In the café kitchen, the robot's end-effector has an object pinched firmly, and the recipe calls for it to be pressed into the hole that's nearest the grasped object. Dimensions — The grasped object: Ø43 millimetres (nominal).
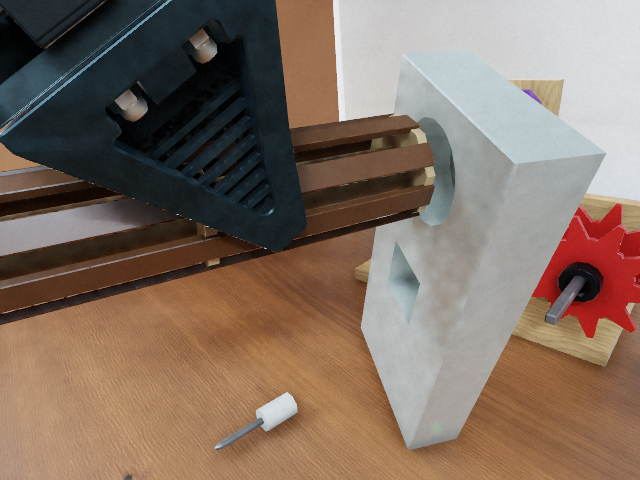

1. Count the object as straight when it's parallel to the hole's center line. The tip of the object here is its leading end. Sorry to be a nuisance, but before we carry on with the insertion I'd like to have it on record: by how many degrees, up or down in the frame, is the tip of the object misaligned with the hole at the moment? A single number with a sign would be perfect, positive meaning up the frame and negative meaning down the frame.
+4°

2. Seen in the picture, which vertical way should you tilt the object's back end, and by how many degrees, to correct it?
Up, 4°

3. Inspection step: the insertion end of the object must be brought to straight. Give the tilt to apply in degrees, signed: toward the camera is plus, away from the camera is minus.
12°

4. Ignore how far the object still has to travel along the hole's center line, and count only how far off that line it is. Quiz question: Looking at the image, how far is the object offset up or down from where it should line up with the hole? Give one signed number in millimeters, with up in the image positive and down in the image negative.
+3.6 mm

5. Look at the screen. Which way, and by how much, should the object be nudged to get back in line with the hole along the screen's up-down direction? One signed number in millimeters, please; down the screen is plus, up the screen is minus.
+3.6 mm

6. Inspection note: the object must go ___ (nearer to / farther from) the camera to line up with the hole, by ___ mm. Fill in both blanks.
Nearer to, 3.6 mm

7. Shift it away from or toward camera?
Toward
